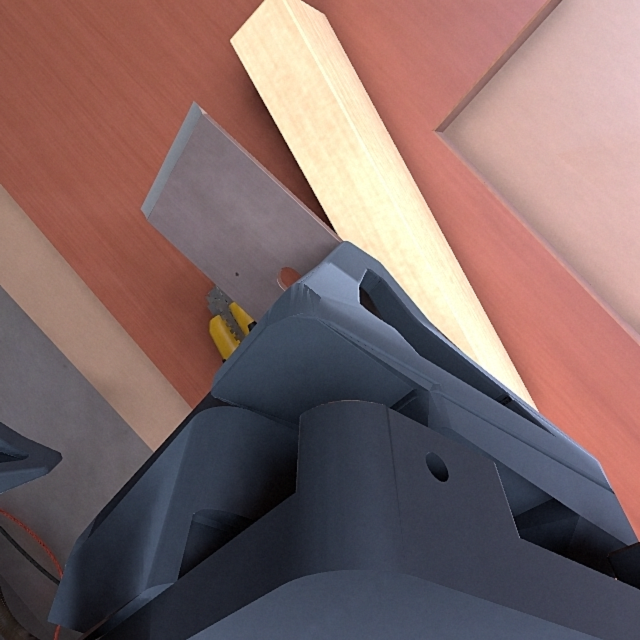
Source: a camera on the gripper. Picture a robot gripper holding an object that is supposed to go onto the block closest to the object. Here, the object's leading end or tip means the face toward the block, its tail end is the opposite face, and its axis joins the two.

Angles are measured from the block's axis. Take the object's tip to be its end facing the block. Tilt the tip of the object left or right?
Right

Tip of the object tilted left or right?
Left

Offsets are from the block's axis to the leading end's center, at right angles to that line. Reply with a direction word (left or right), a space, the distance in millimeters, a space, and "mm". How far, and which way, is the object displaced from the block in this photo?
left 13 mm

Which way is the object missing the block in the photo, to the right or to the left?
It's missing it to the left.

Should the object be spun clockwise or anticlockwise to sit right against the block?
clockwise

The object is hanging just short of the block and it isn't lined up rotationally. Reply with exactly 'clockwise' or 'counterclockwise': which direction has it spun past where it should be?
counterclockwise

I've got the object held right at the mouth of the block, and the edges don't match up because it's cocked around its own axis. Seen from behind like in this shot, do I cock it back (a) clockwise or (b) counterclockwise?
a

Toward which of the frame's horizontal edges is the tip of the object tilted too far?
Toward the top edge

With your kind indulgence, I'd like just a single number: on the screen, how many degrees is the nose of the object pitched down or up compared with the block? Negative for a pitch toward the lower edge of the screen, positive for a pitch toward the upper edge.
+4°

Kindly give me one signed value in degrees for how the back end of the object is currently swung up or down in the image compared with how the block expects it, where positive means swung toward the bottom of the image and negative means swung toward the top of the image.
+4°

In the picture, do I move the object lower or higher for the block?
Move it lower in the picture.

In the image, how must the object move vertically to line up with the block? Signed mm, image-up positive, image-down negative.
-5 mm
